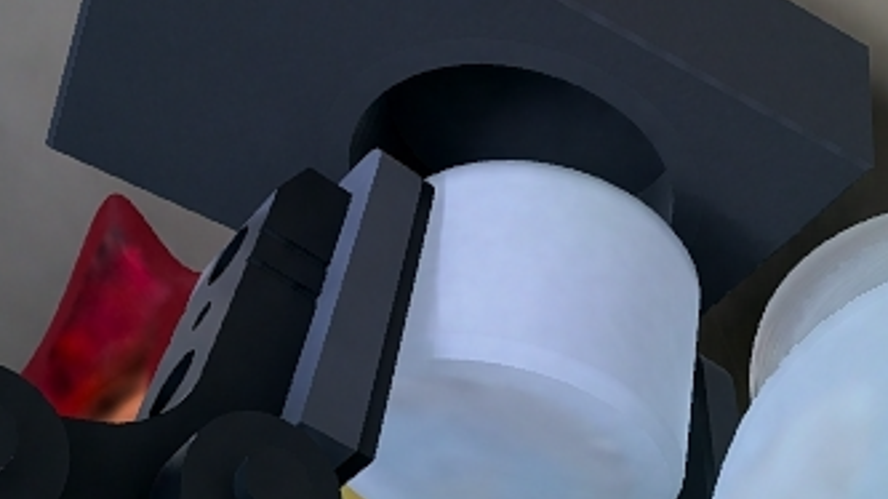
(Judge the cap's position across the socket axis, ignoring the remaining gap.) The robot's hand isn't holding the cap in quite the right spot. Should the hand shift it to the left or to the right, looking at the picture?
It should shift it to the left.

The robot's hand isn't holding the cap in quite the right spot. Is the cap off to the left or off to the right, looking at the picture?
It's off to the right.

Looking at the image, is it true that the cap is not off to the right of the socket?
No

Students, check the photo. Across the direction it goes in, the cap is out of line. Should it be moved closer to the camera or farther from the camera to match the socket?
Closer

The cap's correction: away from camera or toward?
Toward the camera.
